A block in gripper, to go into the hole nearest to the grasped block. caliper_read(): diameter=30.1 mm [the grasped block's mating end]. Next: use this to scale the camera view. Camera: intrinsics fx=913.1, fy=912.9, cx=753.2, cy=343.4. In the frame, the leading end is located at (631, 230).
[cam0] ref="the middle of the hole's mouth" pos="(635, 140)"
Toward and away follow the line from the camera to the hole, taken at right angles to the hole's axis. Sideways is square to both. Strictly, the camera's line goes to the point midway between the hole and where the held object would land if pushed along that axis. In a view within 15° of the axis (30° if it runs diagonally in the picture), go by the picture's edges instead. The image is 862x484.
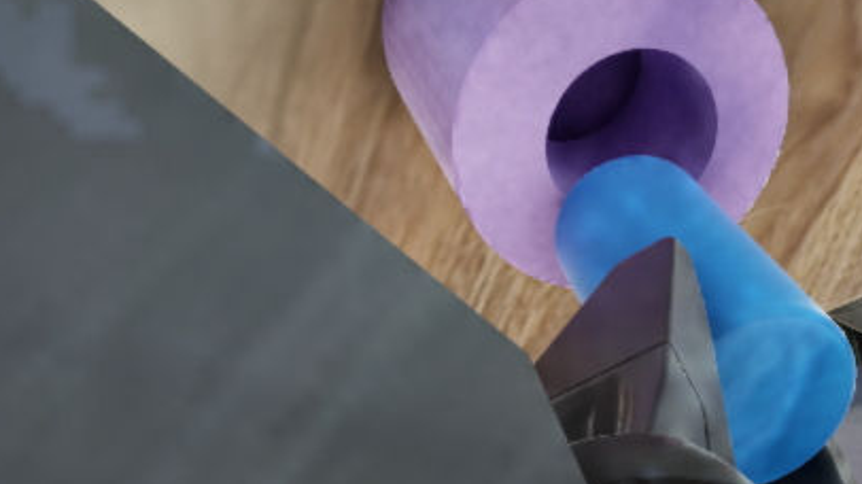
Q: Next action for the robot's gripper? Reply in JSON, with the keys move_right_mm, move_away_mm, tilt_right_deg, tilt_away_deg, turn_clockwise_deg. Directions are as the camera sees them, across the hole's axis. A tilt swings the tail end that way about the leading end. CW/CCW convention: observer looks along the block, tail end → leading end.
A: {"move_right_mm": 11.2, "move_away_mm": -11.5, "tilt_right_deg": 0, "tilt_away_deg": 9, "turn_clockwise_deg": 0}
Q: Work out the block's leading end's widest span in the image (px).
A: 159 px
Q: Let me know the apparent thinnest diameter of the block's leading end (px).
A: 140 px
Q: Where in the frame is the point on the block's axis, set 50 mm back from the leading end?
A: (735, 370)
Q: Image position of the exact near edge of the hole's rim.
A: (581, 72)
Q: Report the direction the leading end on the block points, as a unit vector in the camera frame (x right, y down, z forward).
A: [-0.40, -0.50, 0.77]
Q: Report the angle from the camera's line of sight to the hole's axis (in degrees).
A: 34°
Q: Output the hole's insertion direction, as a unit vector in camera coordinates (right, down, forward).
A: [-0.48, -0.58, 0.66]
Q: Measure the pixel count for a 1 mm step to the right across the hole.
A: 5.6
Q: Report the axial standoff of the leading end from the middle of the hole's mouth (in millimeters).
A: 4 mm
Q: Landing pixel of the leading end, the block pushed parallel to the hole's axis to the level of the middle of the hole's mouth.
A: (622, 218)
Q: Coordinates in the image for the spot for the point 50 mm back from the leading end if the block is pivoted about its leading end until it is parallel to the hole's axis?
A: (761, 394)
